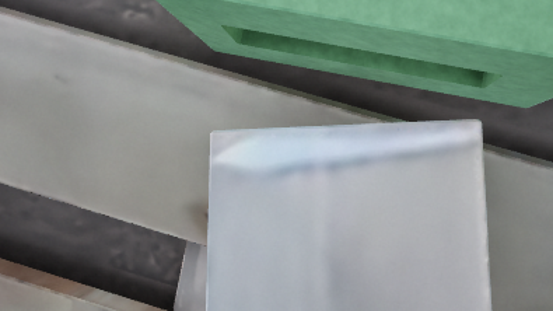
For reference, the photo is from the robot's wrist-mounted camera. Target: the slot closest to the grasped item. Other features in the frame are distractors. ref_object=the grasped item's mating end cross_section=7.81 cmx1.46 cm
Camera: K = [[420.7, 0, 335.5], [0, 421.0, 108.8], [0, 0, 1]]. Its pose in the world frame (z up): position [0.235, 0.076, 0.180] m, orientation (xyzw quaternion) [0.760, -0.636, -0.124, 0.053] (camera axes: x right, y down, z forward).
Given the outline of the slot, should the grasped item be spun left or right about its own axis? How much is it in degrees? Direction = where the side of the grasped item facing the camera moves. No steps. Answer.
0°

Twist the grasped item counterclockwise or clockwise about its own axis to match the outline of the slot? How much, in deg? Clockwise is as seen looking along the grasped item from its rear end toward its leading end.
0°

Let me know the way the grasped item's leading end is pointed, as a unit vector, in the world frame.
[0.90, 0.22, -0.37]

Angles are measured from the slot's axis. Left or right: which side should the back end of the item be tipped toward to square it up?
Left

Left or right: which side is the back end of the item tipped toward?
Right

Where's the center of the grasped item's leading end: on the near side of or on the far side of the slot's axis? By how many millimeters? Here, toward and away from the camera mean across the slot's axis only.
far side, 2.2 mm

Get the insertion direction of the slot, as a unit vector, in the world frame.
[0.92, 0.00, -0.39]

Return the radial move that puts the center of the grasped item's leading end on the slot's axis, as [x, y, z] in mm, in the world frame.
[0.9, 0.1, 2.0]
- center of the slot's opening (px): (357, 57)
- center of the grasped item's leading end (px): (345, 124)
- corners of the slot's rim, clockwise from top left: (219, 24), (503, 75), (484, 88), (237, 43)
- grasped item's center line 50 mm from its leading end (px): (349, 298)
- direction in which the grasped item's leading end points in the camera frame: [-0.02, -0.99, 0.14]
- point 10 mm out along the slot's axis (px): (351, 89)
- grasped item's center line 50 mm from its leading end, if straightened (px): (311, 295)
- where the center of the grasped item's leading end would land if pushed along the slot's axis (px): (358, 59)
